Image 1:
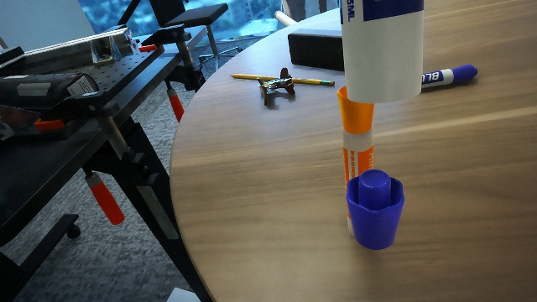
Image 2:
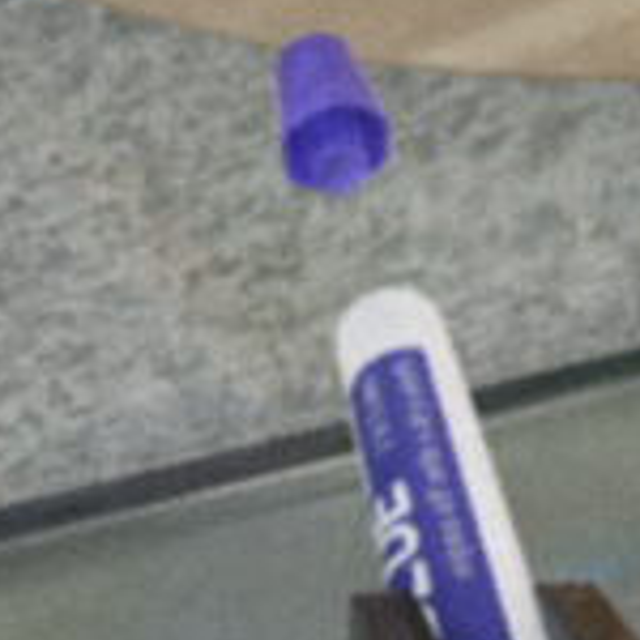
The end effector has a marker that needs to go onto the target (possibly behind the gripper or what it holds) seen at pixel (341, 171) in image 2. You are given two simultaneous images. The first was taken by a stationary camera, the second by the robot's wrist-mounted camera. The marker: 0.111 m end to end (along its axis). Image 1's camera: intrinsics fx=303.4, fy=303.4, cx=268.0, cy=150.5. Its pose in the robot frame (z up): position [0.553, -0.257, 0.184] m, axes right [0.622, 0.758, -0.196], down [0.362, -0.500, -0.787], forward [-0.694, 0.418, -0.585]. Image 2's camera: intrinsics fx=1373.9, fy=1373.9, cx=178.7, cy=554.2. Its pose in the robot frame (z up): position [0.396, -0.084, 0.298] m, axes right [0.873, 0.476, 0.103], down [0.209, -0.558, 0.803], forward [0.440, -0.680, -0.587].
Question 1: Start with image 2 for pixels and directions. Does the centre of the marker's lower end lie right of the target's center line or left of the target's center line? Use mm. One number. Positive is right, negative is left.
0.5
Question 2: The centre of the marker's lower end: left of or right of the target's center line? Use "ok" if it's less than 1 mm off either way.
ok
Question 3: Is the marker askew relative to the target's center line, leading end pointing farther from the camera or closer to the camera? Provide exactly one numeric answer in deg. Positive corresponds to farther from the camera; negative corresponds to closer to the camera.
14
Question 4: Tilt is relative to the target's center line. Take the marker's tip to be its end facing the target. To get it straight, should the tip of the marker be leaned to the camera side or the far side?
Lean it 14° to the camera side.
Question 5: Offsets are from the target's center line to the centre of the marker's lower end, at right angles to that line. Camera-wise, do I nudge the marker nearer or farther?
nearer
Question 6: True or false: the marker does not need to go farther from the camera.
True
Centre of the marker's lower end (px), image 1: (382, 93)
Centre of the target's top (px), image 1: (374, 178)
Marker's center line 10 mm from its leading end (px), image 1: (381, 52)
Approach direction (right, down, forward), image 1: [0.20, 0.79, 0.59]
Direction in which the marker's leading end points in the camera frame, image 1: [0.17, 0.91, 0.37]
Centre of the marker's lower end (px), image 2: (389, 335)
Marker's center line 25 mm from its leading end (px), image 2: (413, 425)
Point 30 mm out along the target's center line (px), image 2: (374, 293)
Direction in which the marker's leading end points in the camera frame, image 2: [-0.03, -0.65, 0.76]
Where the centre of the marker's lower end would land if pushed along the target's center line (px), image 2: (351, 196)
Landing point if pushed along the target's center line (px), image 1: (380, 191)
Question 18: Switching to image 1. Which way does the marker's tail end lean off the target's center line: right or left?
Left
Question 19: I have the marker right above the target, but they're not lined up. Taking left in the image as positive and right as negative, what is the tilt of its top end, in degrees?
3°
